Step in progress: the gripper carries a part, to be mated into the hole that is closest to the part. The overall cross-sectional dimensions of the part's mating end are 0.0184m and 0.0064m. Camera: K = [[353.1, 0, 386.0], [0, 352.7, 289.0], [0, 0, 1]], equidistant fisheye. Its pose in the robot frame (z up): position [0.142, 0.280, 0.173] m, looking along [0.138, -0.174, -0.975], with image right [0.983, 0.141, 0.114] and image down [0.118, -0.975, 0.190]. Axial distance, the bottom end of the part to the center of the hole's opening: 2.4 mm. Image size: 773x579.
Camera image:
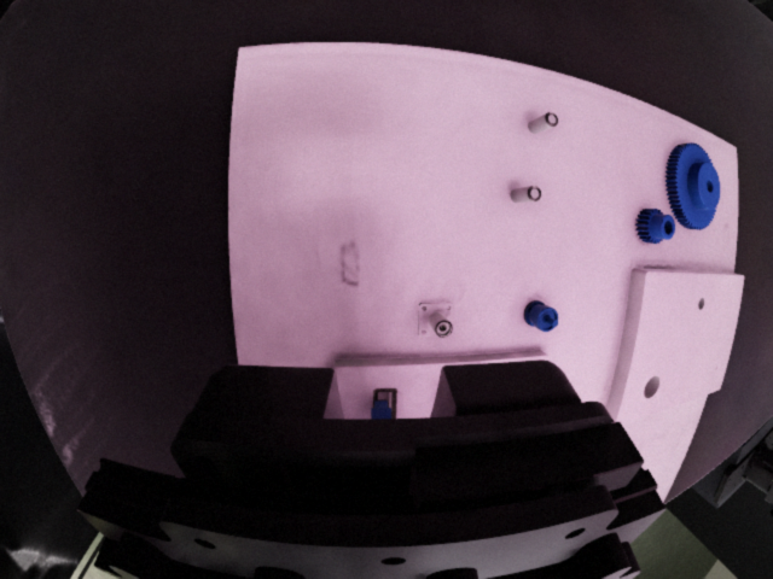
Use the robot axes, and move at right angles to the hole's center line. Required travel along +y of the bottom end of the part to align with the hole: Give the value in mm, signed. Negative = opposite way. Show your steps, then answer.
Move right ≈ 2.3 mm, along [0.95, 0.31, 0.00]
Move farther from the camera ≈ -2.1 mm, along [0.31, -0.95, 0.00]
y: 2.3 × 0.31 + -2.1 × -0.95 = 2.7 mm
Answer: +2.7
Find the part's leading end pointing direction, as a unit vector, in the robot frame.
[0.08, 0.01, -1.00]
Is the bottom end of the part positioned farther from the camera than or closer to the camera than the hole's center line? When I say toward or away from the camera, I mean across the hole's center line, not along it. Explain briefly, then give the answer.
Leading end at [381, 415], hole at [384, 408]
Gap along the axis ≈ 2.4 mm
Pushed straight in, it lands at [381, 412]
Its miss has a component of 3.5 px farther from the camera
Scale that way ≈ 1.64 px/mm
Offset = 3.5 / 1.64 = 2.1 mm
Answer: farther
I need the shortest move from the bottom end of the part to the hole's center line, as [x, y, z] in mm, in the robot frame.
[1.5, 2.7, 0.0]
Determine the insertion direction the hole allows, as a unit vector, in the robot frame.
[0.00, 0.00, -1.00]
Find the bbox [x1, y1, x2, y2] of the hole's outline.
[377, 391, 392, 424]
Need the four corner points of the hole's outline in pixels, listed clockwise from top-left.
[377, 392], [392, 391], [391, 423], [377, 424]
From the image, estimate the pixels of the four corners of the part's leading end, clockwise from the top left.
[374, 399], [387, 399], [388, 429], [375, 430]
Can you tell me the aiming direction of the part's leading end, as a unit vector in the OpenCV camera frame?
[-0.03, -0.19, 0.98]
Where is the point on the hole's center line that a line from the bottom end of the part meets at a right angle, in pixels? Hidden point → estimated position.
[385, 411]
